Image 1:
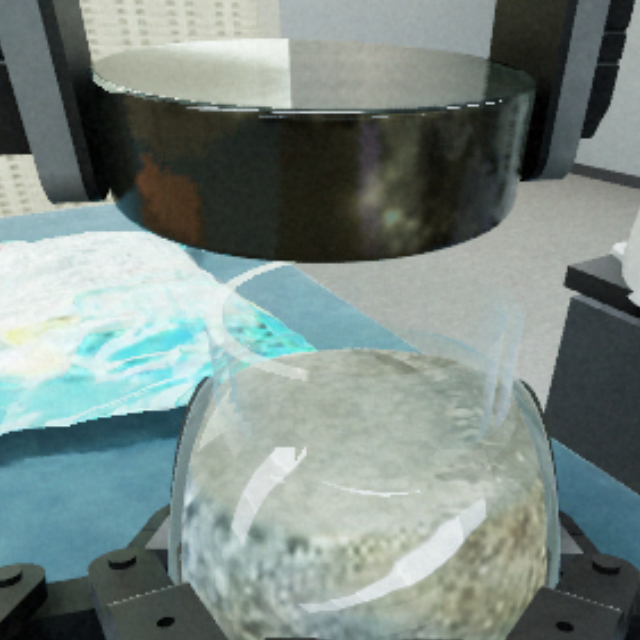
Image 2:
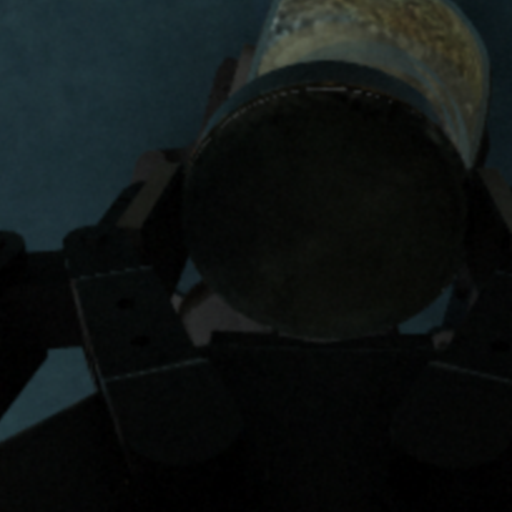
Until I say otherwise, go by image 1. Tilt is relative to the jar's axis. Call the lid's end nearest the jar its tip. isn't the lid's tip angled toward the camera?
no
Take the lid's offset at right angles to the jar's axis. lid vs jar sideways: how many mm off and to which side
8 mm, left
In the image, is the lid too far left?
Yes
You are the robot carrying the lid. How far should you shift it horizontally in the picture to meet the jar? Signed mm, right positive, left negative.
+8 mm
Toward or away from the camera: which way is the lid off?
Toward the camera
